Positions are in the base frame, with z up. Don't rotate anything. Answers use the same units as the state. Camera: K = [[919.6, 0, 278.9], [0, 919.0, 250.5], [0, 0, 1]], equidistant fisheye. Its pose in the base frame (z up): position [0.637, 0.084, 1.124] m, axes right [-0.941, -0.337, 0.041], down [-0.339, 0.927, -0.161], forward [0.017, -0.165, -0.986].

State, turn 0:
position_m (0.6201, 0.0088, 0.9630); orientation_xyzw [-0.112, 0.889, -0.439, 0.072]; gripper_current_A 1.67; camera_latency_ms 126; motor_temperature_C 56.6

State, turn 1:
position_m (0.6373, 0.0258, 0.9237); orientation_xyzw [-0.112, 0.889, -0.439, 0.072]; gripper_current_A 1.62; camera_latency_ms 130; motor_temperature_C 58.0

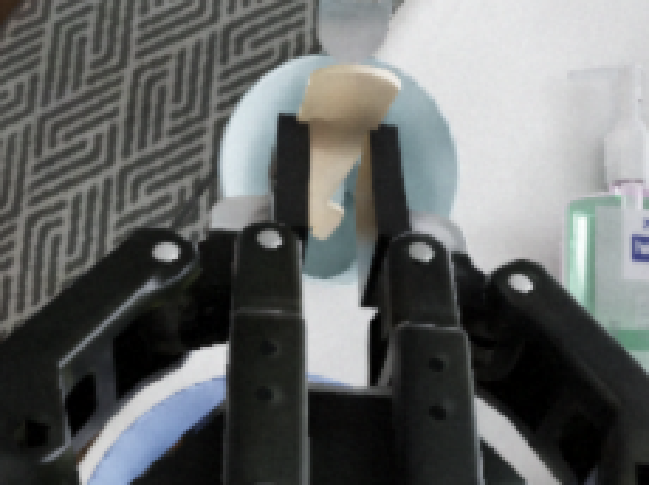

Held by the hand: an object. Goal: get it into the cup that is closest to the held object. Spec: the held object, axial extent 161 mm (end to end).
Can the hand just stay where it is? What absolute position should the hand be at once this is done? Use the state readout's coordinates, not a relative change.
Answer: (0.6373, 0.0258, 0.9237)
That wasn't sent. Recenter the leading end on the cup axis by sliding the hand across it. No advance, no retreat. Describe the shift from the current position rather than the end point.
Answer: (-0.0097, -0.0309, 0.0000)
